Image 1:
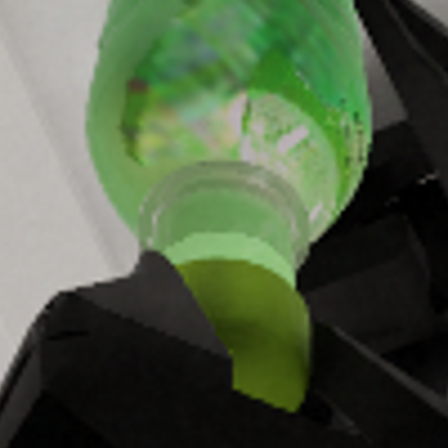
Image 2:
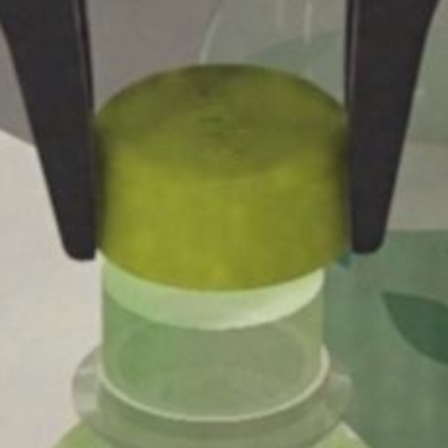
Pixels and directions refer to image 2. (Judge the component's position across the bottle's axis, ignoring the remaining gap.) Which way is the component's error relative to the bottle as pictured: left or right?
Right
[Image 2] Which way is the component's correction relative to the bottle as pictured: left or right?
Left
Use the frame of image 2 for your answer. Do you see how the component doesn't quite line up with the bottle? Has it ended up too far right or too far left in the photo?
It's ended up too far right.
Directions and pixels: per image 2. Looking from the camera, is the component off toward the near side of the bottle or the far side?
Near side
